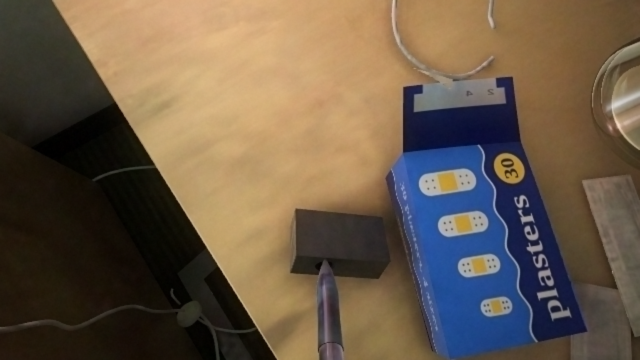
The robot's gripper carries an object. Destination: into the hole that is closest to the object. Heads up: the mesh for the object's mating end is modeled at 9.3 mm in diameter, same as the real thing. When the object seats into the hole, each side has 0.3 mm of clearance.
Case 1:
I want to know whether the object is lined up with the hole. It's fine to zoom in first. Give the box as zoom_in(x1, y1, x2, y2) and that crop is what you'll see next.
zoom_in(250, 210, 370, 330)
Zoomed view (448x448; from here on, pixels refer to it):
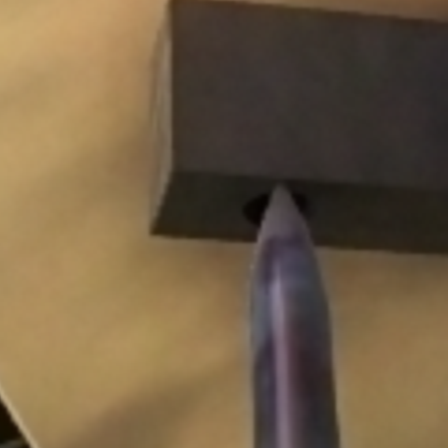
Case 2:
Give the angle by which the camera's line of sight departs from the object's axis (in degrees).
42 degrees
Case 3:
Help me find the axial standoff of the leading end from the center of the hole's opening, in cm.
0.08 cm
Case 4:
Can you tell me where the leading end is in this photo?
(280, 188)
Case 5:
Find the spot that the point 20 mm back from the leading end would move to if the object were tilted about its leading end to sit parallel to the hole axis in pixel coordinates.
(290, 330)
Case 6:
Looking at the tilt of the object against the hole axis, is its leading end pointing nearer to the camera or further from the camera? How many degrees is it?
Further, 17 degrees
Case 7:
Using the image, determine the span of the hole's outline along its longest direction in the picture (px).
74 px
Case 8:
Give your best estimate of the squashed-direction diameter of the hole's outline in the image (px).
36 px
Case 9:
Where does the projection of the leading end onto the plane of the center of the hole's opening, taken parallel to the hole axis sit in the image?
(280, 183)
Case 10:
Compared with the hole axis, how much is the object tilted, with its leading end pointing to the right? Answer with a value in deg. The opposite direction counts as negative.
0
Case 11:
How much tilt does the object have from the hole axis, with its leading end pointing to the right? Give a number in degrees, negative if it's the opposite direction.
0
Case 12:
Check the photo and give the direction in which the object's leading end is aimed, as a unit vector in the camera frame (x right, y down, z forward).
[-0.03, -0.52, 0.85]
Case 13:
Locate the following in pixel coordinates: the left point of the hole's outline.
(242, 213)
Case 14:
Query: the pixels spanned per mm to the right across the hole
7.4
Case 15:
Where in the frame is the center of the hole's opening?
(279, 210)
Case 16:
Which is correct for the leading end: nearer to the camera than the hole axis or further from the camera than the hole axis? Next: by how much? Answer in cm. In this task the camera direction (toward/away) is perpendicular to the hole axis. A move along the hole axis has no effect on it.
Nearer, 0.70 cm
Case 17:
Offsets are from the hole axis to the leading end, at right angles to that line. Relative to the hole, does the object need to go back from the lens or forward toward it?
Back from the lens, 7.0 mm.
